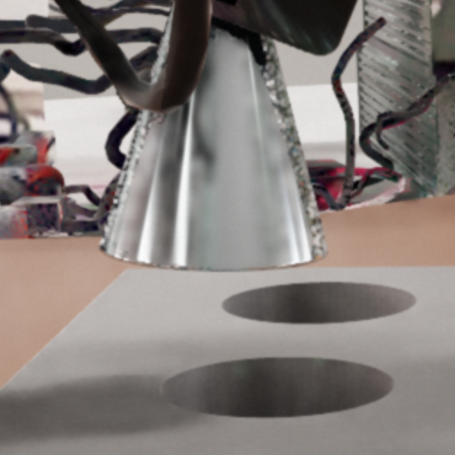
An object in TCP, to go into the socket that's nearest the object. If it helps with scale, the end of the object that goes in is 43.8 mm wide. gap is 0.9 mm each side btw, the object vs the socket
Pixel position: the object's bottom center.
[213, 250]

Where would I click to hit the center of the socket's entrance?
[276, 385]

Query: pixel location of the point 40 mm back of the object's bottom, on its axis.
[217, 40]

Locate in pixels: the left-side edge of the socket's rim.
[159, 389]

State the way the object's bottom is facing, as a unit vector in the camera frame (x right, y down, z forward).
[-0.02, 0.98, 0.18]

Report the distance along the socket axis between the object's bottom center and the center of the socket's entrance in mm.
27.7 mm

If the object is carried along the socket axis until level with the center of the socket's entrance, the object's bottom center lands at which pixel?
[219, 390]

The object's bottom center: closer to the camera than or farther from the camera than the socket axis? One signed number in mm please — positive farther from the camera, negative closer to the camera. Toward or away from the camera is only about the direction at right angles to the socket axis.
-2.5

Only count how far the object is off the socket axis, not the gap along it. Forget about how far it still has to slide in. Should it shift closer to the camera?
No

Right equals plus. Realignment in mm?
11.2 mm

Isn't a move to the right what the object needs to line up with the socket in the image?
Yes

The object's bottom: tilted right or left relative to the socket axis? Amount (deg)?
Left, 3.3°

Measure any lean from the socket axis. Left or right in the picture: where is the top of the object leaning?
Right

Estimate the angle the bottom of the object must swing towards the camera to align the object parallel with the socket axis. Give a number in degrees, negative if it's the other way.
-0.5
